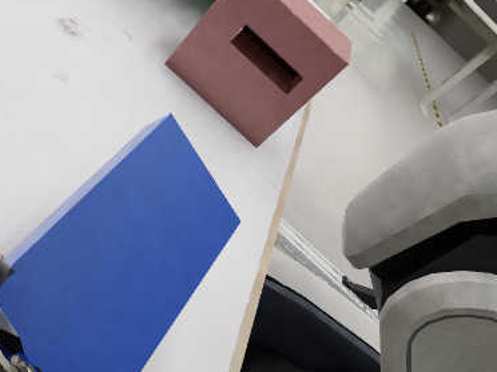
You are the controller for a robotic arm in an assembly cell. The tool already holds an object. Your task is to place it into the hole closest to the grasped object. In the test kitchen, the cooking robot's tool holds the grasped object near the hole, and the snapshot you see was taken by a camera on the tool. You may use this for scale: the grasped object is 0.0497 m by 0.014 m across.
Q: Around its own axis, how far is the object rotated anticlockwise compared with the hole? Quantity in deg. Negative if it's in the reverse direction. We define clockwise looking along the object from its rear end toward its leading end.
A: -17

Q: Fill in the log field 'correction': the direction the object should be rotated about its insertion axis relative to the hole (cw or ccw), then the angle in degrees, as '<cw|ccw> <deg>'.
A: ccw 17

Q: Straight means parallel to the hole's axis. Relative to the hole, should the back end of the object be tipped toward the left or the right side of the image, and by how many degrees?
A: Toward the right side, 10 degrees

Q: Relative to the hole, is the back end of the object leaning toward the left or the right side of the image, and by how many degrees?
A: Toward the left side, 10 degrees

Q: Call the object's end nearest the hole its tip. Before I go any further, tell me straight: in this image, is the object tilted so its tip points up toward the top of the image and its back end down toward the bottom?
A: Yes

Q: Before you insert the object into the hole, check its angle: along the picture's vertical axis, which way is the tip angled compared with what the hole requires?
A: Up

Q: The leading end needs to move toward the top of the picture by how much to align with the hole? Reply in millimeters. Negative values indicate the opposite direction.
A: -0.4
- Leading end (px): (193, 173)
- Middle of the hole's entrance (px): (266, 60)
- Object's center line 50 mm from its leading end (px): (123, 256)
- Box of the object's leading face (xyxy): [145, 112, 242, 228]
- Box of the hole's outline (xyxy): [229, 24, 304, 94]
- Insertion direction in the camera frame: [0.38, -0.47, 0.80]
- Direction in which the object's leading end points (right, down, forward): [0.53, -0.57, 0.63]
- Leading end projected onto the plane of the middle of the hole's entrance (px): (266, 59)
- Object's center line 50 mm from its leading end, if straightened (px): (149, 243)
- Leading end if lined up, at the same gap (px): (194, 174)
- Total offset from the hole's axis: 0.4 mm
